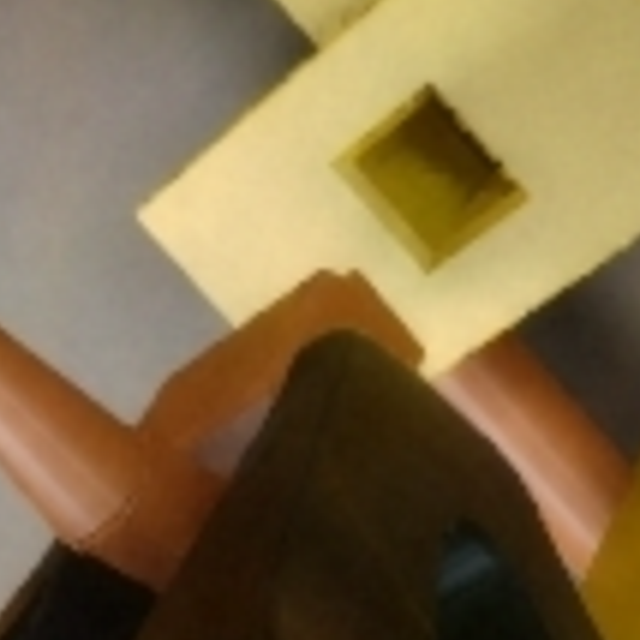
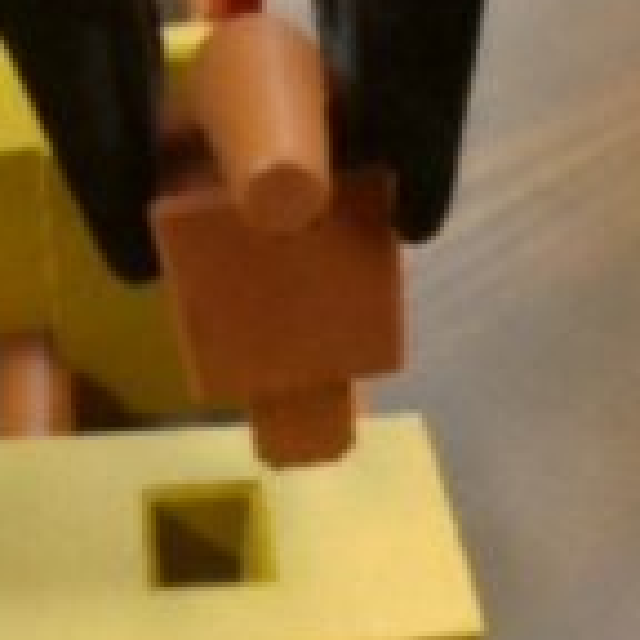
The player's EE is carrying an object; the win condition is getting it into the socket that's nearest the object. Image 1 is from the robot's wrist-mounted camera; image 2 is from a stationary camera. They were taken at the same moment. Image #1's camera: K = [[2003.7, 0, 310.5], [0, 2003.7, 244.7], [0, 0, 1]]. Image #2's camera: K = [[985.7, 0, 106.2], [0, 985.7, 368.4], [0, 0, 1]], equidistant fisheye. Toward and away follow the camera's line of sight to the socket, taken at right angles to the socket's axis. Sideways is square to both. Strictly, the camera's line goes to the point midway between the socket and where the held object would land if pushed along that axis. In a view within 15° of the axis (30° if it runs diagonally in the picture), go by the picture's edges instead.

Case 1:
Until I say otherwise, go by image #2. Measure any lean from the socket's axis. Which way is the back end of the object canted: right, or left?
It's canted left.

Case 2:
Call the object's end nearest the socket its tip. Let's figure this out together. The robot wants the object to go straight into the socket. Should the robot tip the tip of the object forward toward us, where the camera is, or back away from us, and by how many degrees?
Back away from us, 2 degrees.

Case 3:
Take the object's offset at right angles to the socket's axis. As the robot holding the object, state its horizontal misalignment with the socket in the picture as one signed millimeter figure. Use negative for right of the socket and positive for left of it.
-7.0 mm

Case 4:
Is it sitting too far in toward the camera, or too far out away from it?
Too far out away from it

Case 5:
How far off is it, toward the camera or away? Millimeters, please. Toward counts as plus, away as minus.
-6.0 mm
